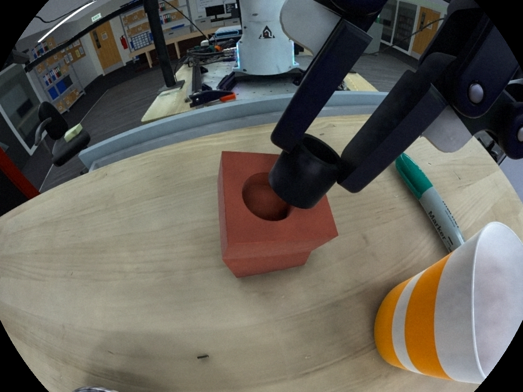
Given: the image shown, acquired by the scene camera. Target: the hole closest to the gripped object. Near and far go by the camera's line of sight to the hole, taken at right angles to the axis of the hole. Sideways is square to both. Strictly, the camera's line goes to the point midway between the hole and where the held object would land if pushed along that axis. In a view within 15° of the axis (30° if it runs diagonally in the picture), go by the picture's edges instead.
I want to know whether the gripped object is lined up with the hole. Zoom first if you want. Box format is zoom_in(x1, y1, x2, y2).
zoom_in(200, 90, 360, 250)
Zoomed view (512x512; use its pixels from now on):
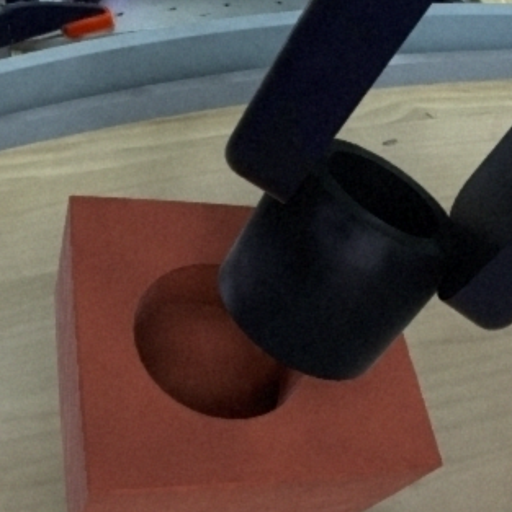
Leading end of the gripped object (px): [301, 309]
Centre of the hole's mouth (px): [223, 336]
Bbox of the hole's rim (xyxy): [133, 263, 307, 418]
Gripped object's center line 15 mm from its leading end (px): [374, 208]
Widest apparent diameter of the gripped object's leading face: 181 px
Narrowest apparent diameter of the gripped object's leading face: 100 px
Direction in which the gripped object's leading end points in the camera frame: [-0.40, 0.65, 0.65]
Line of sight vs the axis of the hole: 35°
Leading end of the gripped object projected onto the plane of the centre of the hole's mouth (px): [259, 365]

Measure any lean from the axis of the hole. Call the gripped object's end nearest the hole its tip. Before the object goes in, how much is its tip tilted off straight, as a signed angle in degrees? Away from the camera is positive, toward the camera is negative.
-16°

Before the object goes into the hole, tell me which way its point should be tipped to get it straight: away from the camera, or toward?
Away

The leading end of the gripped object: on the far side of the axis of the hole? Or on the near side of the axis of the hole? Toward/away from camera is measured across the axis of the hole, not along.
Near side
